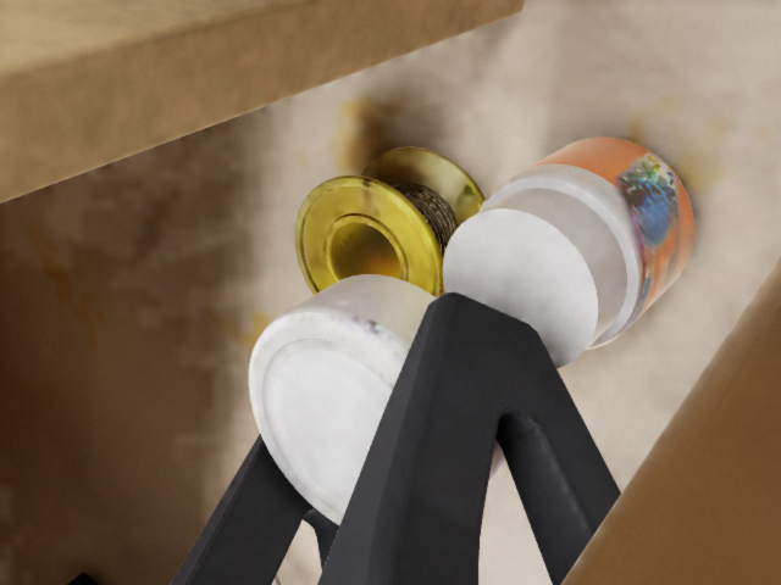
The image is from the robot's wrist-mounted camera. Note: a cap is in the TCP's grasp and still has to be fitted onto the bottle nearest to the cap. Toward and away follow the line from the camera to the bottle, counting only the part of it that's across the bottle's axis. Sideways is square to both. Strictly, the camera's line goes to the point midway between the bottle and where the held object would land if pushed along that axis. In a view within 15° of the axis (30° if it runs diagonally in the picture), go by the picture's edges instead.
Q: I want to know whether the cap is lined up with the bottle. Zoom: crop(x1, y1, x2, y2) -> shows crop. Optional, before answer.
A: crop(230, 70, 670, 510)
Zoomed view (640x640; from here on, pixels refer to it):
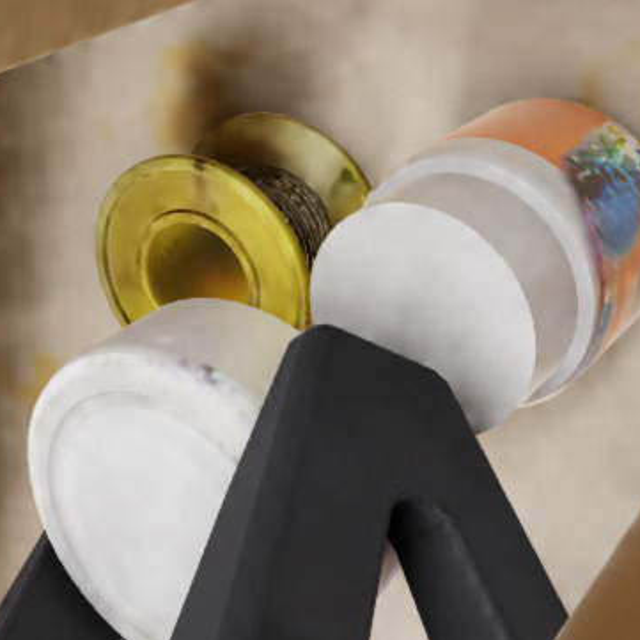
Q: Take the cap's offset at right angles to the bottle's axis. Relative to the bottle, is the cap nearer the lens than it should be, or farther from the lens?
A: Farther
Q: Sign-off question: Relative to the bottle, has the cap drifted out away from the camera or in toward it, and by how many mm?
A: Out away from the camera, 8.5 mm
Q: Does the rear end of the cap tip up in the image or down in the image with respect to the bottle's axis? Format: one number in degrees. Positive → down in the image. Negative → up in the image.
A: 0
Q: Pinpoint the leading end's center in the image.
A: (251, 463)
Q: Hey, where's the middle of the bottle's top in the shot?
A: (417, 324)
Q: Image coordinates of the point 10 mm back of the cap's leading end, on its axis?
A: (186, 519)
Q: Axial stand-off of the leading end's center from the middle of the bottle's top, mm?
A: 21.0 mm
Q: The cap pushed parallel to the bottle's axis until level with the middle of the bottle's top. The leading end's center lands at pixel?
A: (363, 366)
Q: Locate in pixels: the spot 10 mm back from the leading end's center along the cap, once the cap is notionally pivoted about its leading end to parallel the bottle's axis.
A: (186, 518)
